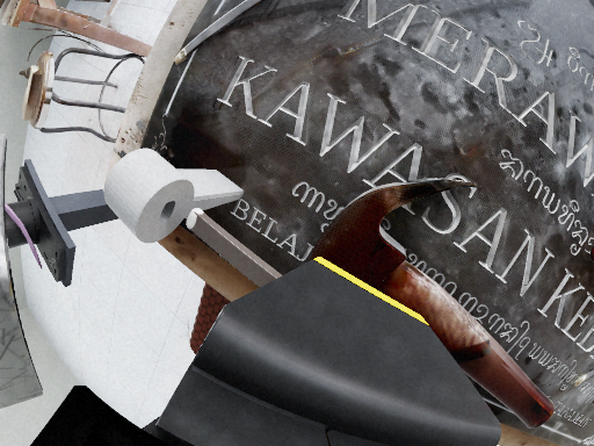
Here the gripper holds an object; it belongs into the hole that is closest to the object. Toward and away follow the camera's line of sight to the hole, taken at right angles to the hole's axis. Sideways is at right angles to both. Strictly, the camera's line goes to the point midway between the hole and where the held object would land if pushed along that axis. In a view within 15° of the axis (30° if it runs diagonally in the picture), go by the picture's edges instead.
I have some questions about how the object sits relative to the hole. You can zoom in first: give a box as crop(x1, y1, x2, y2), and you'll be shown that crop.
crop(160, 160, 290, 290)
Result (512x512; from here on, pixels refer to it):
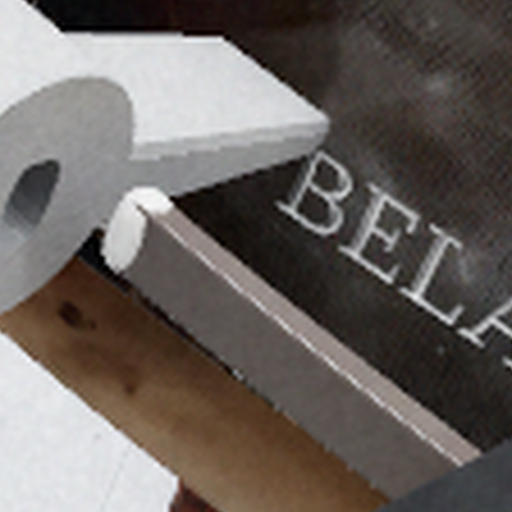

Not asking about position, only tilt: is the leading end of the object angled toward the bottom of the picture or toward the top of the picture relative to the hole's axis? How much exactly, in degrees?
0°

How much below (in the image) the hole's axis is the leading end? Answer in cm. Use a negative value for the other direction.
-0.56

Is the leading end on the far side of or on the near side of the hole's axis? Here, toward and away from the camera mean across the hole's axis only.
Far side

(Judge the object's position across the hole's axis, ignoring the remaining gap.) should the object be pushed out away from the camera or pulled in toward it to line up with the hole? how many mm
pulled in toward the camera, 2.2 mm
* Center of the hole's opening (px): (27, 206)
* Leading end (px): (122, 219)
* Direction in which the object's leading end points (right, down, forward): [-0.80, -0.58, 0.16]
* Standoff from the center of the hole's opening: 0.85 cm
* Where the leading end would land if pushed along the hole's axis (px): (69, 172)
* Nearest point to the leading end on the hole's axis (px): (80, 254)
